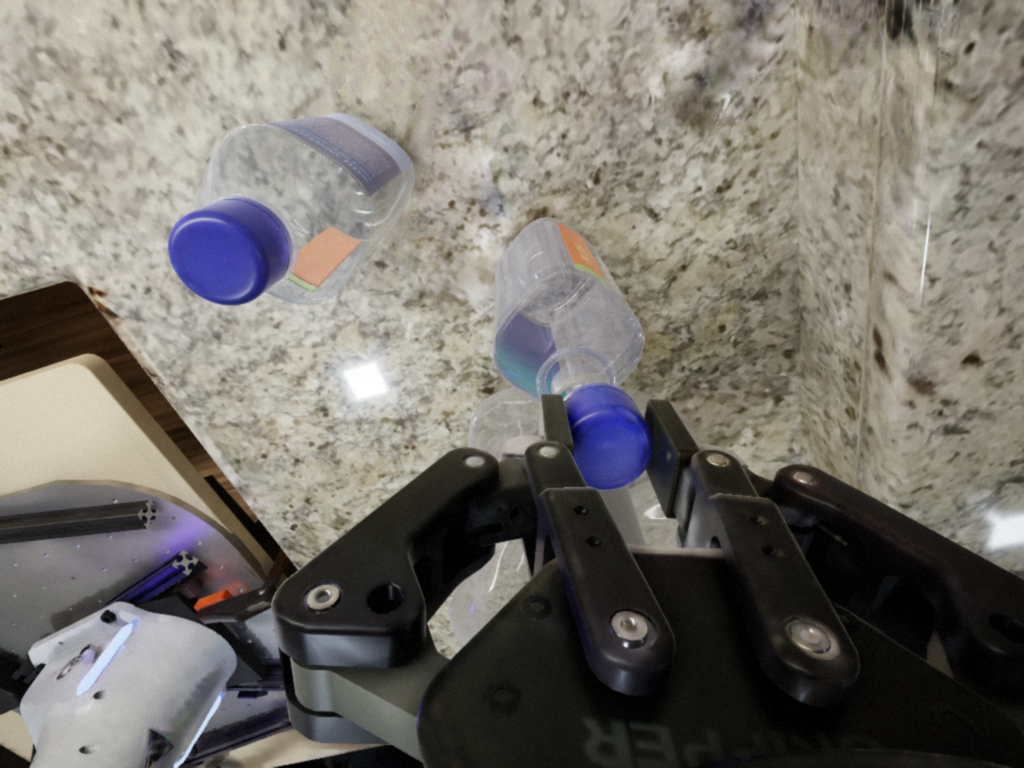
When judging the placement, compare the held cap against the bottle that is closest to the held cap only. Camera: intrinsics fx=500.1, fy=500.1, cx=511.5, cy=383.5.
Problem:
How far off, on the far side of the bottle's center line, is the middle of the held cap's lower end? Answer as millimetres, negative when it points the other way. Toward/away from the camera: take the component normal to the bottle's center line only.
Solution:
0

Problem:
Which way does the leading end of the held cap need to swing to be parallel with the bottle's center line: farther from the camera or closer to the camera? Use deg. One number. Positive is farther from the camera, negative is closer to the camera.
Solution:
-12
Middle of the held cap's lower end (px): (596, 423)
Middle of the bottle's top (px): (583, 408)
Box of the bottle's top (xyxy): [550, 379, 616, 435]
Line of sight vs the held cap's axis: 24°
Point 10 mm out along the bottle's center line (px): (587, 423)
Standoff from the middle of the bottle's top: 12 mm
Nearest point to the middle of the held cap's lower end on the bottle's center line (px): (587, 426)
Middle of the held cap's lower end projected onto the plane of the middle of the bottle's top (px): (591, 405)
